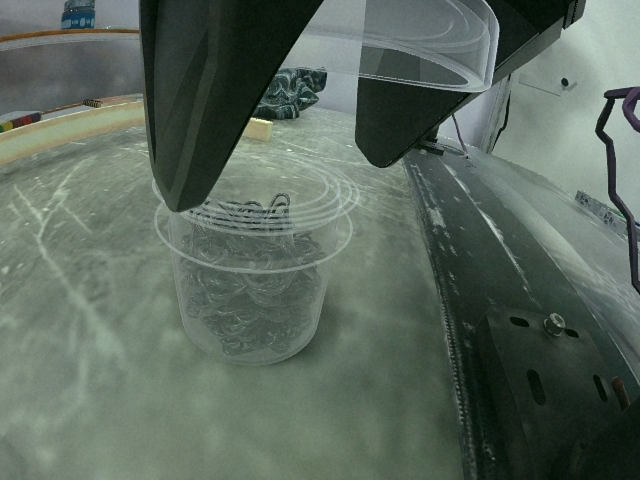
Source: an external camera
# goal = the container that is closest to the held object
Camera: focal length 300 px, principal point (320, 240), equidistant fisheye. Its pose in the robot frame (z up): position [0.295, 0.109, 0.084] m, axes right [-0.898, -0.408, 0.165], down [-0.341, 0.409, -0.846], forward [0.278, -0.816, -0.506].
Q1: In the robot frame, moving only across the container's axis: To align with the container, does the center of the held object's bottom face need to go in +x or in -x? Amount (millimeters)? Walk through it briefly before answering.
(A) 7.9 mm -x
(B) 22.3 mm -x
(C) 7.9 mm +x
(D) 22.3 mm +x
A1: Move right ≈ -15.1 mm, along [-0.88, -0.48, 0.00]
Move away from the camera ≈ 18.7 mm, along [0.48, -0.88, 0.00]
x: -15.1 × -0.88 + 18.7 × 0.48 = 22.3 mm
So: D
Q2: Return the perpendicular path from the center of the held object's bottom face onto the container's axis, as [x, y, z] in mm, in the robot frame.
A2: [22.2, -9.2, 0.0]
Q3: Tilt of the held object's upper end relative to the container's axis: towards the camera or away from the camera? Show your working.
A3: Lower end at (338, 62)
10 mm back along its center line: (345, 17)
If it were straight, that would be at (347, 16)
The difference has a component of 0.7 px away from the camera
At about 1.16 px/mm, that's 0.7 / 1.16 = 0.6 mm
Its upper end leans asin(0.6 / 10) = 3° that way, so its lower end points towards the camera
So: Away
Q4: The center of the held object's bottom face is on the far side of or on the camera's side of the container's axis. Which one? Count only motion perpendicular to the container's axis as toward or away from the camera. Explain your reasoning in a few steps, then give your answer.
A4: Lower end at (338, 62), container at (257, 174)
Gap along the axis ≈ 32.9 mm
Pushed straight on, it lands at (312, 208)
Its miss has a component of 27.1 px towards the camera
Scale that way ≈ 1.45 px/mm
Offset = 27.1 / 1.45 = 18.7 mm
So: Camera's side
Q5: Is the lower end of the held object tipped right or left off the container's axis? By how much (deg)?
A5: Right, 2 degrees
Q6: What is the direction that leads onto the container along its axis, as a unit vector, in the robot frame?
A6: [0.00, 0.00, -1.00]
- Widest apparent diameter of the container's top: 171 px
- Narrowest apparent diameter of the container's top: 60 px
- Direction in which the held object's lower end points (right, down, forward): [-0.13, 0.88, 0.46]
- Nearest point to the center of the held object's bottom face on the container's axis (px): (271, 57)
